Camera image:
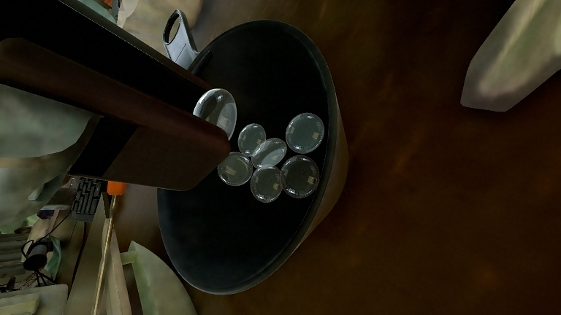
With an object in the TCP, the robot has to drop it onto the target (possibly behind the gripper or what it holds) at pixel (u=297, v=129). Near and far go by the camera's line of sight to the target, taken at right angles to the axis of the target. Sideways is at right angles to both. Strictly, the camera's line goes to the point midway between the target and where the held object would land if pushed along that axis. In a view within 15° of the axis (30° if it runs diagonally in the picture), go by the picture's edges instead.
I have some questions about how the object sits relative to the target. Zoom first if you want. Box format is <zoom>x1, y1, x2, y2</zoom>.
<zoom>190, 50, 360, 220</zoom>
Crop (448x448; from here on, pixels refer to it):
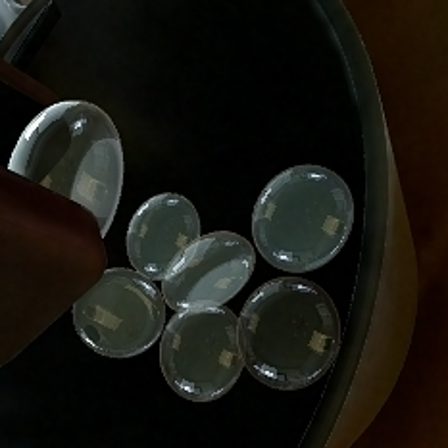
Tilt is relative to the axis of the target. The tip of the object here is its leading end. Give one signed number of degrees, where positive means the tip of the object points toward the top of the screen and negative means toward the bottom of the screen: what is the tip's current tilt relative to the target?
6.7
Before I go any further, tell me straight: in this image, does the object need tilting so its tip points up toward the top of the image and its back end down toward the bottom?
No
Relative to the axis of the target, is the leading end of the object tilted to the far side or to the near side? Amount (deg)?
7.9 degrees to the near side
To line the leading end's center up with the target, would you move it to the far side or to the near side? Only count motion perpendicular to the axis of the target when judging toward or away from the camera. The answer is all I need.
Near side
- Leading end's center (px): [92, 193]
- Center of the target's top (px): [283, 208]
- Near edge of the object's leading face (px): [123, 215]
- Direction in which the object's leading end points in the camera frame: [0.73, 0.14, 0.67]
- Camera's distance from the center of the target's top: 8.4 cm
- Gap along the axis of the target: 32.8 mm
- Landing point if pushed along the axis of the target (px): [251, 257]
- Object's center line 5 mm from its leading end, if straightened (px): [55, 178]
